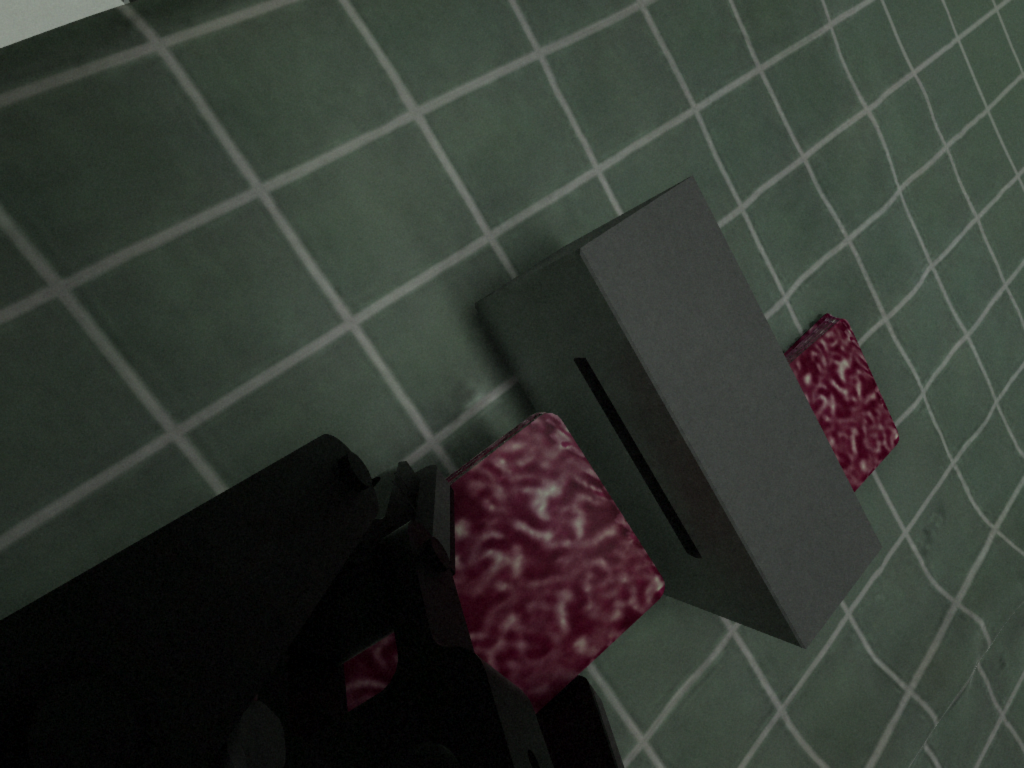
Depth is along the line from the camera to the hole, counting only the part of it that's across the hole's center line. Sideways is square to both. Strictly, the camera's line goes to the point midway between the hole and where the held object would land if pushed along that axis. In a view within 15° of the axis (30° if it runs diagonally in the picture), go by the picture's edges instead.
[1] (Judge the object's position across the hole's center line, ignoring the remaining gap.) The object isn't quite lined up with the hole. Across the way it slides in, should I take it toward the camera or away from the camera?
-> toward
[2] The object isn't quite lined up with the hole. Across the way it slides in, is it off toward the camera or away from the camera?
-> away
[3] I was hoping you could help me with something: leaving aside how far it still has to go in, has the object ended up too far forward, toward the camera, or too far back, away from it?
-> back
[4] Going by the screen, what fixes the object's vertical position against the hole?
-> Bring it higher
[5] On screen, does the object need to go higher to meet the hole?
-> Yes
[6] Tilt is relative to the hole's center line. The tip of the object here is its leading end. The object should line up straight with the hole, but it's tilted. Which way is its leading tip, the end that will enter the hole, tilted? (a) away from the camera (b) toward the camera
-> b
